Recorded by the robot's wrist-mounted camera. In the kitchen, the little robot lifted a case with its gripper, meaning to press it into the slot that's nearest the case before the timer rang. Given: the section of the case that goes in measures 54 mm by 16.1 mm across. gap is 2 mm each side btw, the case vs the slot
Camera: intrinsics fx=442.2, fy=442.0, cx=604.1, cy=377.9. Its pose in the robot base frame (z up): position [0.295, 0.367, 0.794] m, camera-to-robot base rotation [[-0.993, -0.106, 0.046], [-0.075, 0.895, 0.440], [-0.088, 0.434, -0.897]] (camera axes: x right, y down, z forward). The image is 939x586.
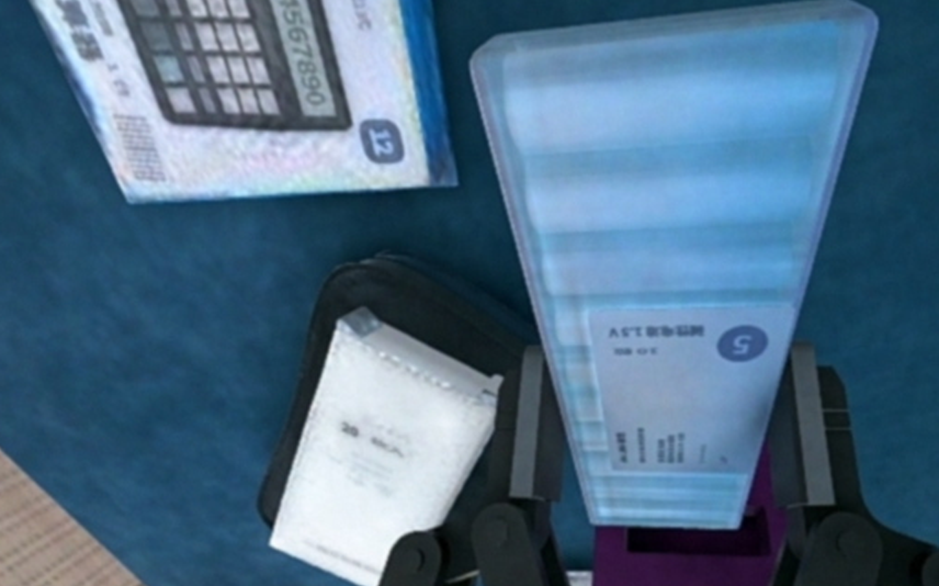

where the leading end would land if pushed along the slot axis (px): (661, 520)
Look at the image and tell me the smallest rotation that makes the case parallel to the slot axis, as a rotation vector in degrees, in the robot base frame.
[-12, -2, -1]
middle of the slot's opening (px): (695, 528)
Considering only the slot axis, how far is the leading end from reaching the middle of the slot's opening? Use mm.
Can't tell exactly from nearly end-on: about 15 to 36 mm. A look from the side would settle it.
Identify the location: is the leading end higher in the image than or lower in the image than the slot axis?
higher
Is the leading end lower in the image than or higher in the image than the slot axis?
higher
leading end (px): (663, 508)
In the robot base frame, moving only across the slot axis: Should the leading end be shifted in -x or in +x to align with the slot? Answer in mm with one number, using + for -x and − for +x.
13.9
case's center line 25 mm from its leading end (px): (663, 474)
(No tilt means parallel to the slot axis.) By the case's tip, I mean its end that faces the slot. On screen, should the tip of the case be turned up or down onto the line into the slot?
up
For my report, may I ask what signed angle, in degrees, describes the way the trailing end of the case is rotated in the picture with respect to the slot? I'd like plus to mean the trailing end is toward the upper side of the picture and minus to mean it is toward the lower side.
+13°
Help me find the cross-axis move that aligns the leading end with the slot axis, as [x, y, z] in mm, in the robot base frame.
[-13.9, -0.2, 2.3]
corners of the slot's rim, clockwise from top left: (625, 502), (765, 505), (772, 557), (624, 552)
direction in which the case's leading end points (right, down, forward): [0.10, 0.68, 0.73]
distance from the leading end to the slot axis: 14.1 mm
